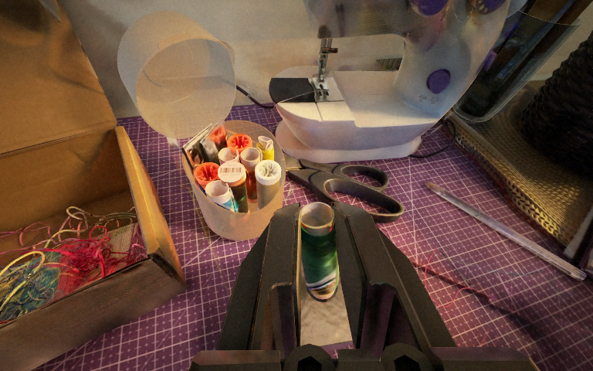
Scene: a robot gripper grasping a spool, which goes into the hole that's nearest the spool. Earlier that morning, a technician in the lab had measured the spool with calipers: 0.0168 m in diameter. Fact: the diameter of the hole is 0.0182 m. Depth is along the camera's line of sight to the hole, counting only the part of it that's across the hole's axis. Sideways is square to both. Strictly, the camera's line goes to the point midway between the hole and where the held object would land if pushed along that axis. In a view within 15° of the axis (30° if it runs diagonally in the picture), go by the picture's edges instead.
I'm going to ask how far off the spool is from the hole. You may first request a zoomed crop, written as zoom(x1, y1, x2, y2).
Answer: zoom(280, 190, 430, 340)
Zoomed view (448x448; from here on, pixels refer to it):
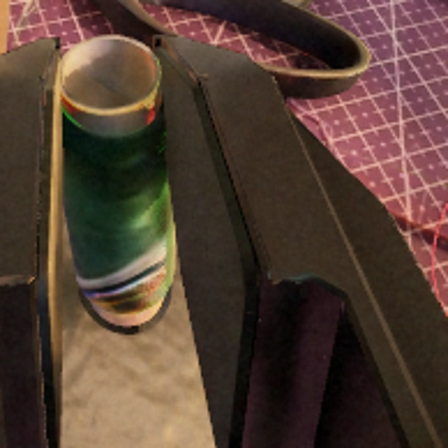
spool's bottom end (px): (126, 288)
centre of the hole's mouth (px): (124, 283)
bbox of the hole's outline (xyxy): [76, 235, 171, 334]
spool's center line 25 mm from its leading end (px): (119, 208)
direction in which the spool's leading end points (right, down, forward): [0.11, 0.75, 0.65]
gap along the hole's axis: 10.4 mm
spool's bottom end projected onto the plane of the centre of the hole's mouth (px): (116, 305)
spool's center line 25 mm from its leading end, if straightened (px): (155, 240)
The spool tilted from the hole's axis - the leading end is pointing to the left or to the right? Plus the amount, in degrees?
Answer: 16° right
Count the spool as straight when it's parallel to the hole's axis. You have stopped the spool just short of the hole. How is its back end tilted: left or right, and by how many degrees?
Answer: Left, 16°
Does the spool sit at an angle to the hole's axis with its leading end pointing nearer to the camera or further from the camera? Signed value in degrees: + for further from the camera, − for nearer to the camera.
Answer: -4
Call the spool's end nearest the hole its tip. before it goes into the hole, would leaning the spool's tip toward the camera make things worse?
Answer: yes
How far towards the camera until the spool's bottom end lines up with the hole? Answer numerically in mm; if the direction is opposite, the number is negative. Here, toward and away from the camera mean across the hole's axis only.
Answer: -4.3
